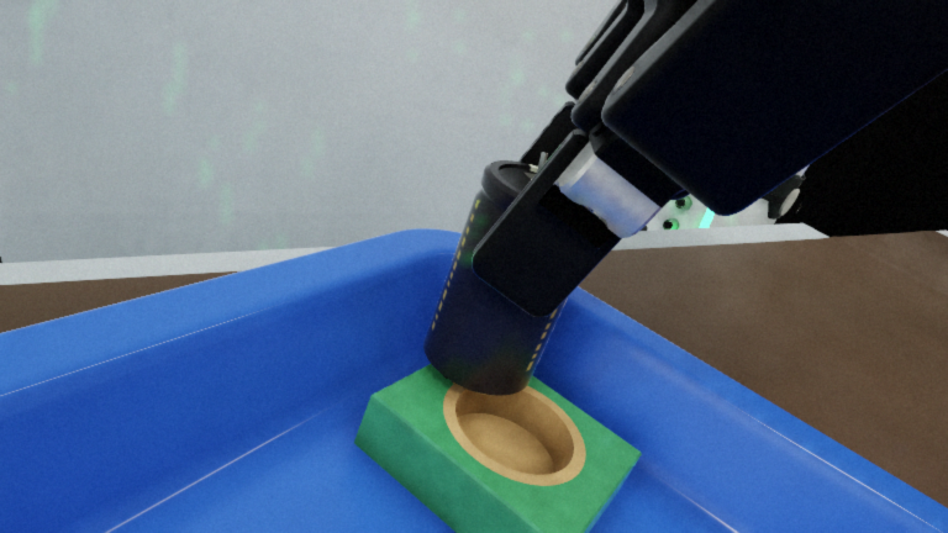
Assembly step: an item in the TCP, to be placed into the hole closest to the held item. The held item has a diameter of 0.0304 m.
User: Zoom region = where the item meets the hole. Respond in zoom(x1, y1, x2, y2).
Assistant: zoom(400, 193, 740, 533)
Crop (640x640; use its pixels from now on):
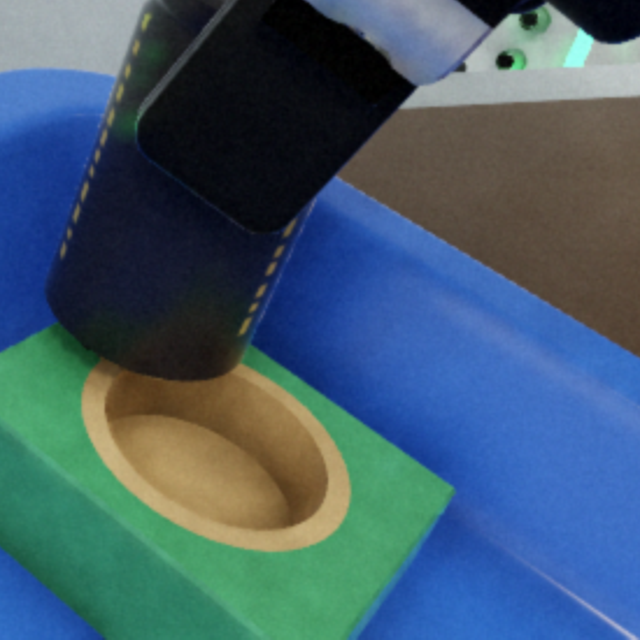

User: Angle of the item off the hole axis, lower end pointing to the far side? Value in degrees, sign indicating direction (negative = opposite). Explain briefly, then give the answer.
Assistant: If it were straight, the item would be seen about 58° from end-on
It's seen about 57° from end-on
Its top leans 58 - 57 = 1° to the near side, so its lower end points to the far side
So: 1

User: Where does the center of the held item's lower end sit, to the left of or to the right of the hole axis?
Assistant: left

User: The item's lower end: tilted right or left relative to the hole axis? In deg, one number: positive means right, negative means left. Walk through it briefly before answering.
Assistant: Lower end at x=144, y=315
10 mm back along its center line: x=167, y=259
If it were straight, that would be at x=169, y=259
The difference has a component of 1.9 px left
At about 7.17 px/mm, that's 1.9 / 7.17 = 0.3 mm
Its top leans asin(0.3 / 10) = 2° that way, so its lower end points right
So: 2

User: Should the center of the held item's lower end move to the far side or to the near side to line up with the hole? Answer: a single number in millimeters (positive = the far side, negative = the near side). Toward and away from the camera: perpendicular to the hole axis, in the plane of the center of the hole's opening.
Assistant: -14.4

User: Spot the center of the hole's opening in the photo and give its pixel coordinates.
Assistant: x=217, y=437

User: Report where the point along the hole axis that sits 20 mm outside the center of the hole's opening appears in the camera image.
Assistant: x=276, y=319

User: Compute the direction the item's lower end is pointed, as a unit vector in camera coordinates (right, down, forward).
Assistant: [-0.32, 0.85, 0.42]

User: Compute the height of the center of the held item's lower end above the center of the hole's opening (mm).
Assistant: 3.1 mm

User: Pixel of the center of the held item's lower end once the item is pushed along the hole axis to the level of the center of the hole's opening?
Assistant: x=137, y=331
